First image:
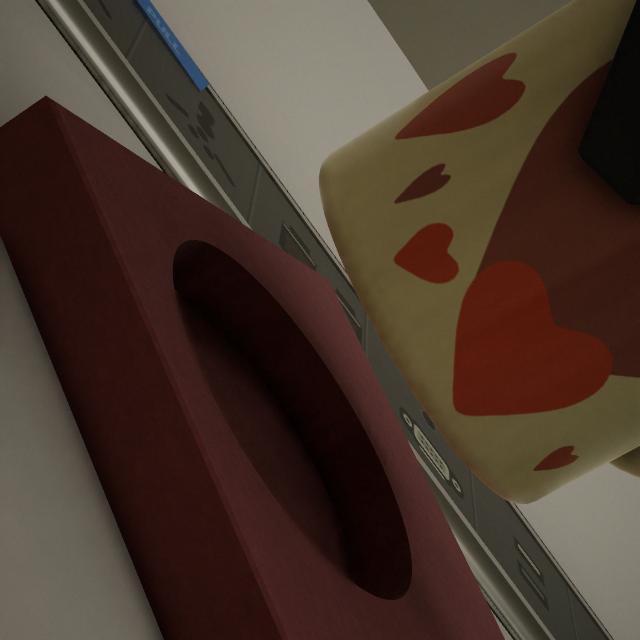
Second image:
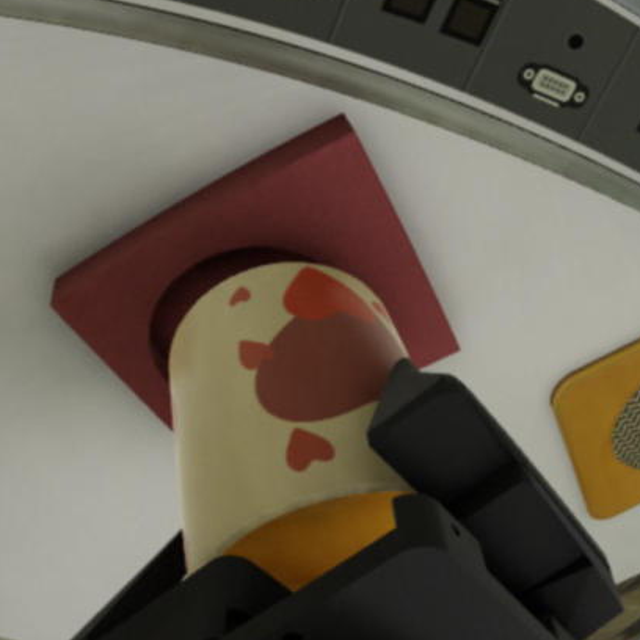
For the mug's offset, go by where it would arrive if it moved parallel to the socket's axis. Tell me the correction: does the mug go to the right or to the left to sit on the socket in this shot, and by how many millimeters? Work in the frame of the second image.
To the left, 9.3 millimeters
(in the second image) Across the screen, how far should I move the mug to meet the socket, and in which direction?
9.3 mm to the left
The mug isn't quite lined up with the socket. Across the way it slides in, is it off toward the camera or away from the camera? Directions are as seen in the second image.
toward
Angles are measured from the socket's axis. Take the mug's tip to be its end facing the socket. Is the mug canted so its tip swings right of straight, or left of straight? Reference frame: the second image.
Left
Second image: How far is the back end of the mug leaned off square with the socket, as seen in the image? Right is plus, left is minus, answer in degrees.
2°
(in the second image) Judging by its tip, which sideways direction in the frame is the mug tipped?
Left
